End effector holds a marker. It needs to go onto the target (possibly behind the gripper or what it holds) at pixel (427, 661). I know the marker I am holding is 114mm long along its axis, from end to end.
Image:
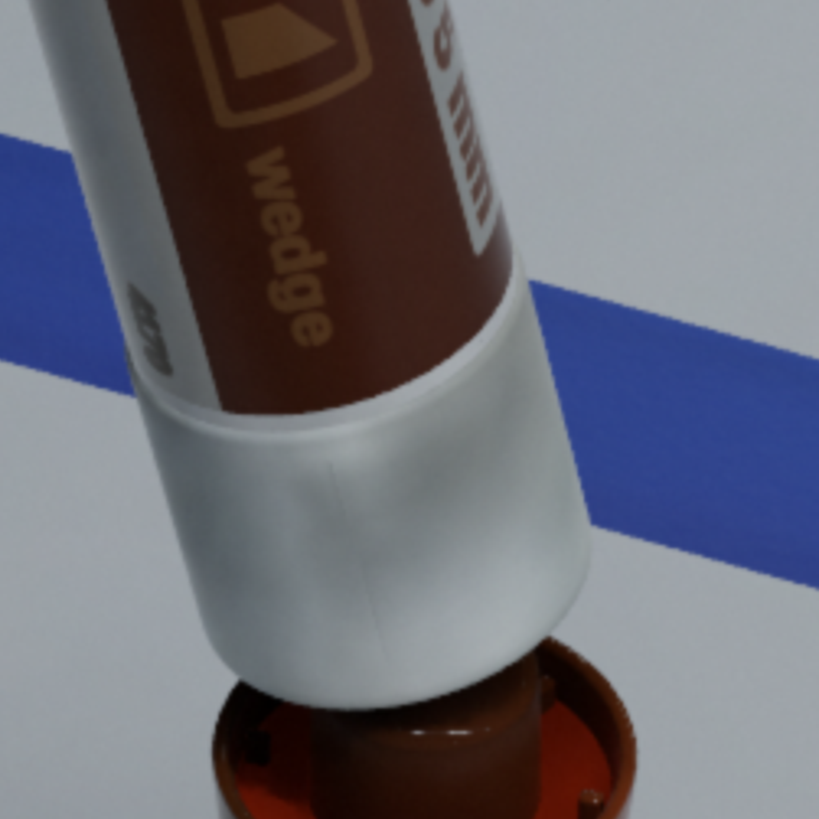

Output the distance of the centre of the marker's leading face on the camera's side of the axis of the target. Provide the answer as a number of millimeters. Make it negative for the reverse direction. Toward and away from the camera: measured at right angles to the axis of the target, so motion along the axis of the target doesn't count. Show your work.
Leading end at [398, 580], target at [427, 661]
Gap along the axis ≈ 2.1 mm
Pushed straight on, it lands at [397, 614]
Its miss has a component of 45.9 px further from the camera
Scale that way ≈ 15.31 px/mm
Offset = 45.9 / 15.31 = 3.0 mm
Answer: -3.0
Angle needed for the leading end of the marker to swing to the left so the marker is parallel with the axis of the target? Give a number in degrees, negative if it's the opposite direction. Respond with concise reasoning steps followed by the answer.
Leading end at [398, 580]
20 mm back along its center line: [303, 232]
If it were straight, that would be at [404, 240]
The difference has a component of 101.9 px to the left
At about 23.19 px/mm, that's 101.9 / 23.19 = 4.4 mm
Its back end leans asin(4.4 / 20) = 13° that way, so its leading end points to the right
Answer: 13
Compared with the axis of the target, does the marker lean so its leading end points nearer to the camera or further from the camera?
nearer
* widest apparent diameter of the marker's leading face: 400 px
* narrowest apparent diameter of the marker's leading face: 249 px
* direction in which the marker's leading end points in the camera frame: [0.16, 0.76, 0.63]
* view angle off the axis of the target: 47°
